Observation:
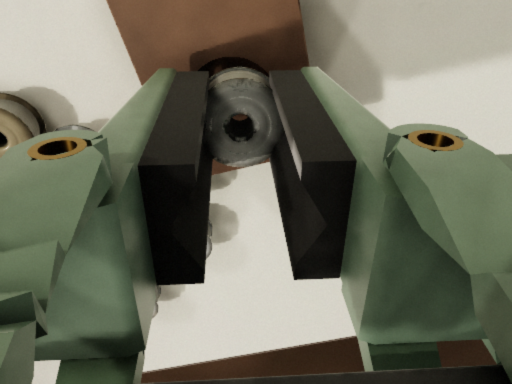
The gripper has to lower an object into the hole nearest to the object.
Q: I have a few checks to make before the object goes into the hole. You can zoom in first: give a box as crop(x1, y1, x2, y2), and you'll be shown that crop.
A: crop(140, 10, 350, 220)
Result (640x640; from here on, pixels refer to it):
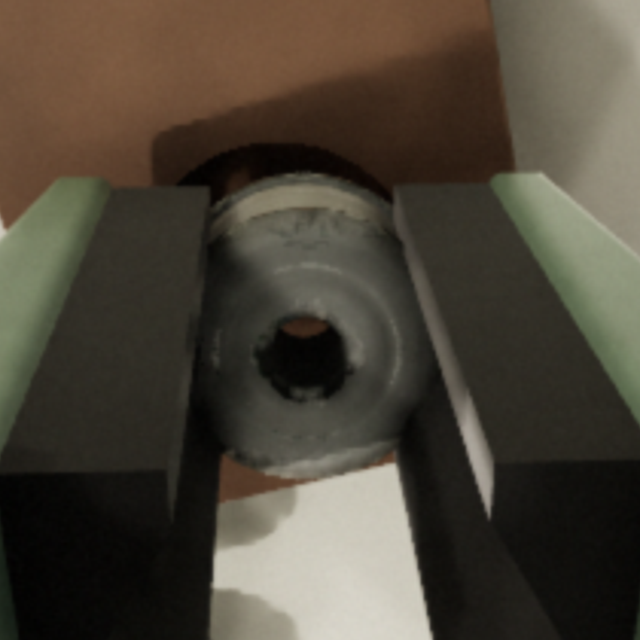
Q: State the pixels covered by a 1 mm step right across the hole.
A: 11.3
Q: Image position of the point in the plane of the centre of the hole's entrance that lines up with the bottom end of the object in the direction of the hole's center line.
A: (300, 273)
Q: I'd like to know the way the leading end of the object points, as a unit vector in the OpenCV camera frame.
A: [-0.06, -0.51, 0.86]
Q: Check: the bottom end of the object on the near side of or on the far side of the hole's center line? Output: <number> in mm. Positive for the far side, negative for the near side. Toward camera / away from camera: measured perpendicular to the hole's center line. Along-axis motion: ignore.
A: -1
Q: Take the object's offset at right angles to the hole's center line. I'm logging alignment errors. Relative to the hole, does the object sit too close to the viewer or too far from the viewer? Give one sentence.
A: It sits too close to the viewer.
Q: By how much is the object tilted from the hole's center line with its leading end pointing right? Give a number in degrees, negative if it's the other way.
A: 0
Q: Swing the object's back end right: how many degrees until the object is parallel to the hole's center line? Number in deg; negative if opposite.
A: 0
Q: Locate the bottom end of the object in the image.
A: (303, 302)
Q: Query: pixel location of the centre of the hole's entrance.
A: (280, 281)
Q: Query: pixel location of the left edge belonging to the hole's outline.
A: (140, 290)
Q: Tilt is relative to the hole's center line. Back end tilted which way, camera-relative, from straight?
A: Toward the camera.
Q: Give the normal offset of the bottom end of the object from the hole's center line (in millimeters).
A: 2
